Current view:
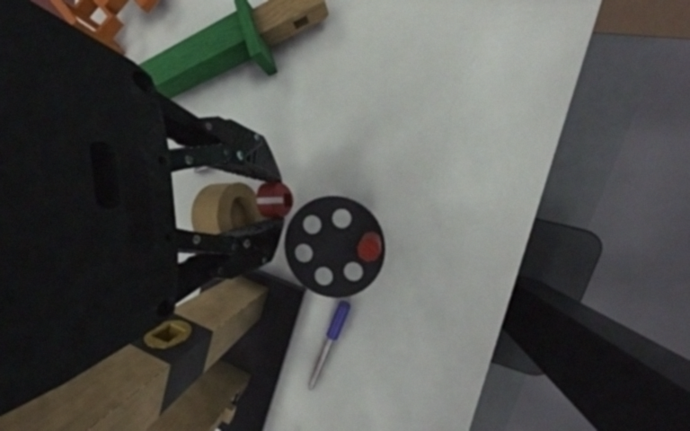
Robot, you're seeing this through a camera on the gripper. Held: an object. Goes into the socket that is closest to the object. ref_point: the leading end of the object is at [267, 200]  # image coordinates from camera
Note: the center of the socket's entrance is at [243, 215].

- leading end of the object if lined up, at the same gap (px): [269, 215]
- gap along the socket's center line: 27.1 mm
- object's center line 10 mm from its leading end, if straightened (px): [277, 200]
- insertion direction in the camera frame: [-0.98, 0.02, 0.17]
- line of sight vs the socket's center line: 54°

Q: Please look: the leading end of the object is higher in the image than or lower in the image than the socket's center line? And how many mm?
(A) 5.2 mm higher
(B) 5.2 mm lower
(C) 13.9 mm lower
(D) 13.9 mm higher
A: D

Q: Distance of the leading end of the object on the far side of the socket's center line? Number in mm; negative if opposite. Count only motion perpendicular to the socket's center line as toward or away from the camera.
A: -1.7

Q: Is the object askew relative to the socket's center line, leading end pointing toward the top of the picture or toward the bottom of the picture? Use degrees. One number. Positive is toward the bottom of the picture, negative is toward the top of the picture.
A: 0

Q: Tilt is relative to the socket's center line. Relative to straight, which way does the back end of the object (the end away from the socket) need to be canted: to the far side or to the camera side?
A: Far side

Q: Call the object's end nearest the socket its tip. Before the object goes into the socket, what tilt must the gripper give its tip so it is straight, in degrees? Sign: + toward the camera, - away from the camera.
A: +8°
